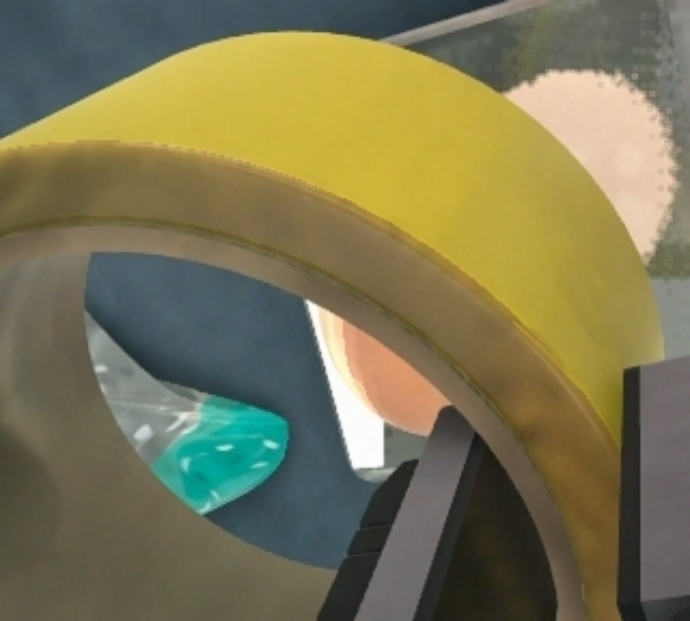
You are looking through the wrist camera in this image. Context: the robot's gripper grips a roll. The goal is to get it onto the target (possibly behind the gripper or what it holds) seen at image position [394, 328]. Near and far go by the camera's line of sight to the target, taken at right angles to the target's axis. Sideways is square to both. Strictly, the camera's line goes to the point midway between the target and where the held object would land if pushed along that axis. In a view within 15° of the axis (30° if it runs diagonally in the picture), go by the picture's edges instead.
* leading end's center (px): (324, 365)
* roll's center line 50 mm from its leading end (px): (193, 581)
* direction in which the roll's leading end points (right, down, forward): [0.23, -0.43, 0.87]
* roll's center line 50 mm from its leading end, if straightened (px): (123, 527)
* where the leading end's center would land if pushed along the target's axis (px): (390, 312)
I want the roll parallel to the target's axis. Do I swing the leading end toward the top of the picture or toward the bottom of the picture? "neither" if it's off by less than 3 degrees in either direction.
down
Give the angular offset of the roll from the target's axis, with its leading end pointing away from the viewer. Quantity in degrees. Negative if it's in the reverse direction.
2.4
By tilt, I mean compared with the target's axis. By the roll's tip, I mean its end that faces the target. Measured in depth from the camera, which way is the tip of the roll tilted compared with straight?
Away from the camera
